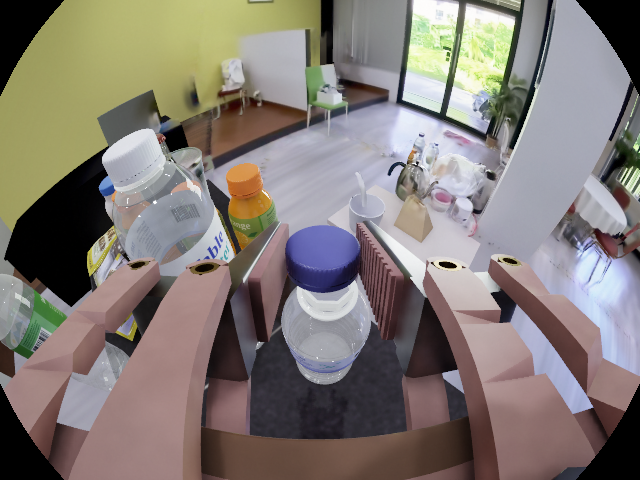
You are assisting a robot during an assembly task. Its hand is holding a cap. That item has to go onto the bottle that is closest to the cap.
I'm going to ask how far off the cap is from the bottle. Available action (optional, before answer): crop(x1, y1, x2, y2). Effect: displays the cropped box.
crop(270, 210, 390, 330)
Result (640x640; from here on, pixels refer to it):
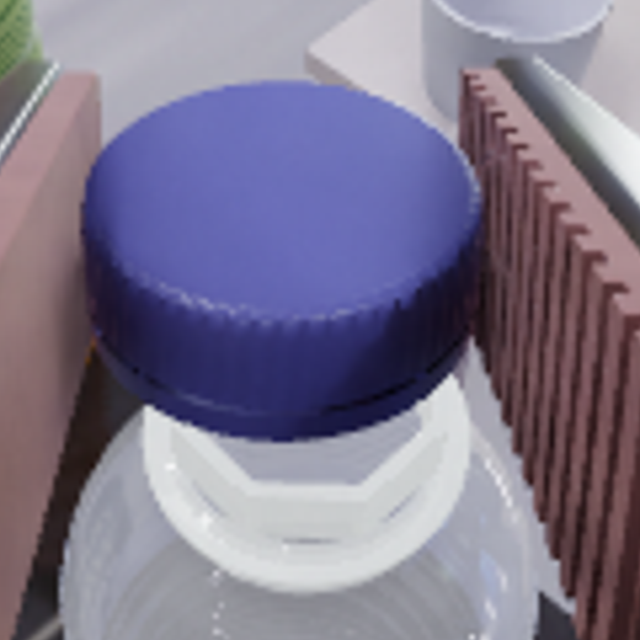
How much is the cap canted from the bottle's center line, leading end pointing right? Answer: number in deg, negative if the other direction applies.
+1
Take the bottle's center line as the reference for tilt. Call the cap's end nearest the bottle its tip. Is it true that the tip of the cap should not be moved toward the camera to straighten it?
Yes
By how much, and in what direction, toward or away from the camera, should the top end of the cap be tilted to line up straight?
14° toward the camera
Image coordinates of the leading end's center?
x=281, y=298
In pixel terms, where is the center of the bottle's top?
x=309, y=375
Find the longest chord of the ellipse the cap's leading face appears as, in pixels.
387 px
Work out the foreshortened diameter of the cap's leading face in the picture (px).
258 px
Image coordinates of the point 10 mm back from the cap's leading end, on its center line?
x=281, y=200
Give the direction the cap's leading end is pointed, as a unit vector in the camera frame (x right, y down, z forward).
[0.01, 0.81, 0.58]
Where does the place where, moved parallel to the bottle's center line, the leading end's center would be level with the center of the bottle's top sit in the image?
x=281, y=373
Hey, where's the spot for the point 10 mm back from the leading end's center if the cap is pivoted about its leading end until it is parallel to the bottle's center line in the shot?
x=282, y=223
